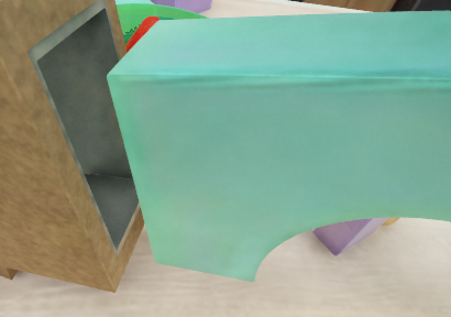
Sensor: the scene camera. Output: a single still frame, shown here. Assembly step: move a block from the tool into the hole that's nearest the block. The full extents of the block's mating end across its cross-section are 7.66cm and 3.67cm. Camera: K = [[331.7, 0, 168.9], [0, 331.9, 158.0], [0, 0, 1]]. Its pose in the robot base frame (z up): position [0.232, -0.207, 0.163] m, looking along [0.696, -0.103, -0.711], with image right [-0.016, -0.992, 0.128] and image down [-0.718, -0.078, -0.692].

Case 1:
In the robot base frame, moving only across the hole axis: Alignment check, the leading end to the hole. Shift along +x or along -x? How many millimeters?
+x, 1.9 mm
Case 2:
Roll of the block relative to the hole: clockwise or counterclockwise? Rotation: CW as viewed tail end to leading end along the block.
clockwise
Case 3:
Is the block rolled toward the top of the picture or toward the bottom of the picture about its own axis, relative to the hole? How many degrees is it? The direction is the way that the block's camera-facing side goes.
up, 2 deg
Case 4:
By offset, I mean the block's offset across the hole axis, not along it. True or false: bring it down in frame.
False
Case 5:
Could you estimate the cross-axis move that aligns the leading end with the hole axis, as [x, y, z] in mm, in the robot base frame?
[1.9, 0.1, 2.2]
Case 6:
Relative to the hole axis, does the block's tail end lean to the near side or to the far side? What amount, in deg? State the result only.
far side, 1 deg
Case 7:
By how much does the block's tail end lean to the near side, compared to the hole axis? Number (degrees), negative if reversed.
-1
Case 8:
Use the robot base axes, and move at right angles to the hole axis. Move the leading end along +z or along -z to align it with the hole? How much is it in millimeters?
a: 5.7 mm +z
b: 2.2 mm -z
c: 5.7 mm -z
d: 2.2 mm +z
d
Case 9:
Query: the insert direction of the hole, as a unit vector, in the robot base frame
[0.29, 0.92, -0.28]
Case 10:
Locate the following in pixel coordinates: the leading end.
(154, 152)
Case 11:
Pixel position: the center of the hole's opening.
(111, 140)
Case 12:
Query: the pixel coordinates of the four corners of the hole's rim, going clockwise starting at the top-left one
(36, 61), (105, 6), (148, 180), (116, 250)
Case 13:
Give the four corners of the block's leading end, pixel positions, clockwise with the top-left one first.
(155, 19), (179, 193), (153, 263), (104, 73)
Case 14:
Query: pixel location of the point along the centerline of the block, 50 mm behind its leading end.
(313, 168)
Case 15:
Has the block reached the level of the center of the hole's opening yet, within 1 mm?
no
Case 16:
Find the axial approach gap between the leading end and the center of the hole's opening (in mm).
16.4 mm
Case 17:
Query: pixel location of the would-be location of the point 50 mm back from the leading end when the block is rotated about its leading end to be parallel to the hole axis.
(314, 167)
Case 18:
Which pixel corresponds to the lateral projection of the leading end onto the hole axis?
(154, 144)
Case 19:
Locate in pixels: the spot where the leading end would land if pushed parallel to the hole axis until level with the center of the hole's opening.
(111, 149)
